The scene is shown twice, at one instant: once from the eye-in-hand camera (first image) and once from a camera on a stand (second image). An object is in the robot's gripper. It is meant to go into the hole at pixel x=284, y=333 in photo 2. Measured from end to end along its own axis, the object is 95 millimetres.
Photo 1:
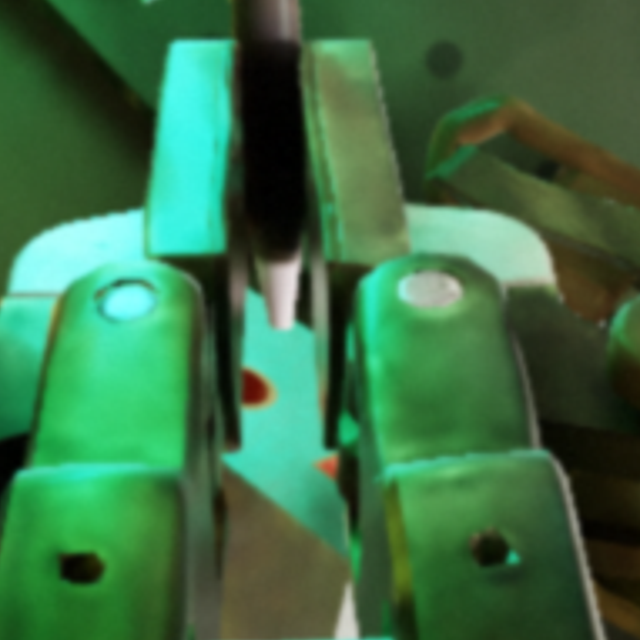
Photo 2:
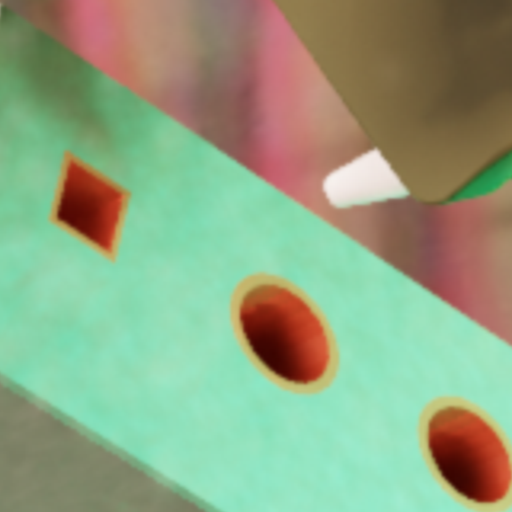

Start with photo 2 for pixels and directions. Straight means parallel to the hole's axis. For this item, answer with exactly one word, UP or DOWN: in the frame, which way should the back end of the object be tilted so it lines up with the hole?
UP
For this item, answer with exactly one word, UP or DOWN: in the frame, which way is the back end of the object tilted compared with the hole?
DOWN
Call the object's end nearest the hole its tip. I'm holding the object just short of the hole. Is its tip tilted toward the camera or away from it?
Toward the camera.
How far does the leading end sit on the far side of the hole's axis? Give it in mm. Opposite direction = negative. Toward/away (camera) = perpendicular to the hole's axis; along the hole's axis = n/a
-3.0
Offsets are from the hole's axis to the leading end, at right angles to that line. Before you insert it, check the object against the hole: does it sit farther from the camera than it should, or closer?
Closer
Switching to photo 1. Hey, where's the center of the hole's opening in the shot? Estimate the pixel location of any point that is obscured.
[235, 384]
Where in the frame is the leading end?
[280, 327]
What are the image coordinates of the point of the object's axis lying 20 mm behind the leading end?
[271, 151]
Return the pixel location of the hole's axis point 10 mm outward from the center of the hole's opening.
[248, 311]
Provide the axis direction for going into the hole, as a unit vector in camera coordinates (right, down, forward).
[-0.14, 0.86, 0.49]
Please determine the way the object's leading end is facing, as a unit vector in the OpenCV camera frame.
[0.06, 0.91, 0.40]
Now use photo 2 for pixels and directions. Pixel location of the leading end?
[332, 192]
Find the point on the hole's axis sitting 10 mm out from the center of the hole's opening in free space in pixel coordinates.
[377, 288]
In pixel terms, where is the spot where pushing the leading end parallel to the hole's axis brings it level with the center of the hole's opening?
[213, 252]
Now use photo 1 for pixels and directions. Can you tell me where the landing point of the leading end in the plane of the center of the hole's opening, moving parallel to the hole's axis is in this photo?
[262, 424]
